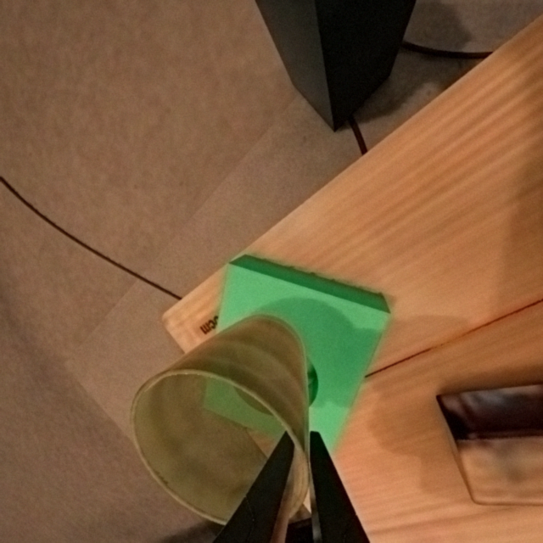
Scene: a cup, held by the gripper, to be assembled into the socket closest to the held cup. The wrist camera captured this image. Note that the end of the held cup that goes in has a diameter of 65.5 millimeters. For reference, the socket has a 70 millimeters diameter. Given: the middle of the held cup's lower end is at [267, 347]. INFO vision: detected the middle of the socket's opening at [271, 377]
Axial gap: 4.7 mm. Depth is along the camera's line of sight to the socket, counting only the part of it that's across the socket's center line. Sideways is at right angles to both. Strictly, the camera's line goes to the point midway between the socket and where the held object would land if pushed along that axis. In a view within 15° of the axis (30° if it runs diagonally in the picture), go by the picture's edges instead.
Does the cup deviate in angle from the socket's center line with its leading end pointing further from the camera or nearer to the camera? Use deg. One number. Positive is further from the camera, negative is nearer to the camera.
-0.3

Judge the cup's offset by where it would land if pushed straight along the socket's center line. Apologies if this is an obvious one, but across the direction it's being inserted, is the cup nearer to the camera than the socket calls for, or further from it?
nearer

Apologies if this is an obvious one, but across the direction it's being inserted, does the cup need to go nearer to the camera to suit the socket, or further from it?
further
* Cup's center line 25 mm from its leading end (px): [255, 369]
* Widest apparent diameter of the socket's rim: 94 px
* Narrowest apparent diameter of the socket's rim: 75 px
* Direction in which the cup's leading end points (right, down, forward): [0.27, -0.26, 0.93]
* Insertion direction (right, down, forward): [0.27, -0.25, 0.93]
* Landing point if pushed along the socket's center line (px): [269, 344]
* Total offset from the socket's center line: 28.5 mm
